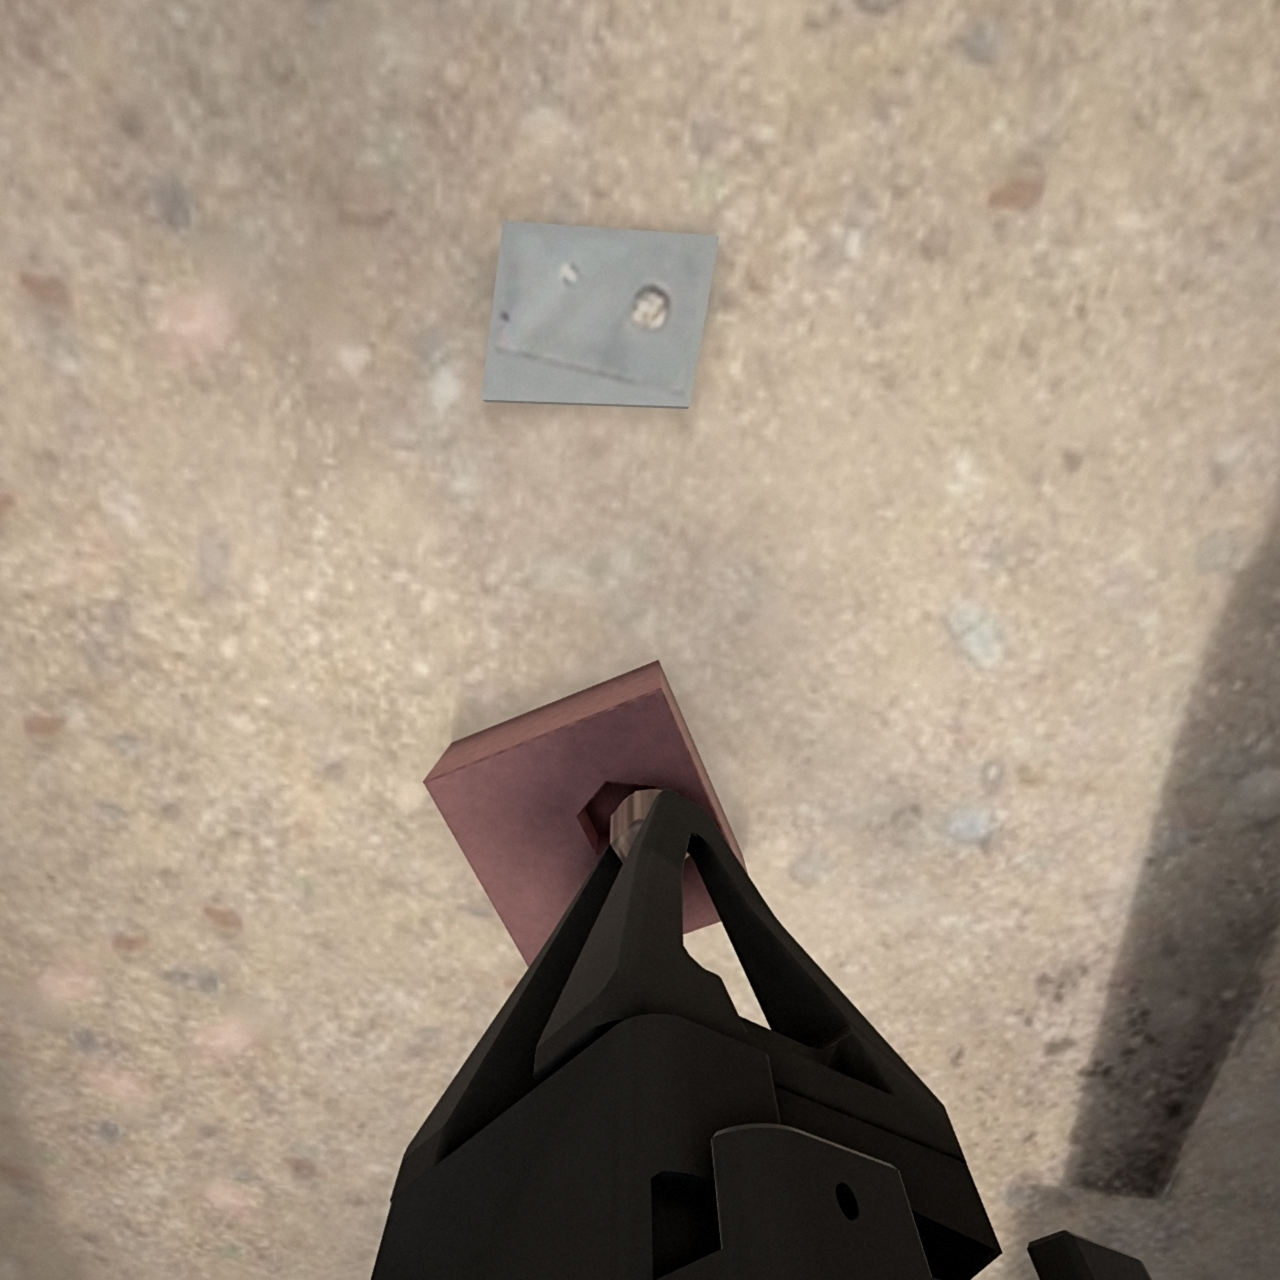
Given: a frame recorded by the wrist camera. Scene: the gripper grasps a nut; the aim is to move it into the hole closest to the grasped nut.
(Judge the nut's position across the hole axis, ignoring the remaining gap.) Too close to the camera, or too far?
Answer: Too close.

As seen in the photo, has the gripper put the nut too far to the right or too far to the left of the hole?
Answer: It has put it too far to the right.

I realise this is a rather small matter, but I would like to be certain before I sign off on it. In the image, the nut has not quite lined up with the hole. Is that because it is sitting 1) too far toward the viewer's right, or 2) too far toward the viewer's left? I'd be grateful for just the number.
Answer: 1

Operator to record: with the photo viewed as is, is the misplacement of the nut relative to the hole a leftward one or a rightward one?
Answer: Rightward

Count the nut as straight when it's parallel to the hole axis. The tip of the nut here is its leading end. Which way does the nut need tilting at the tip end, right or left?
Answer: Right

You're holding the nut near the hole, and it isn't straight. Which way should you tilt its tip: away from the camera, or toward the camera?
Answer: away
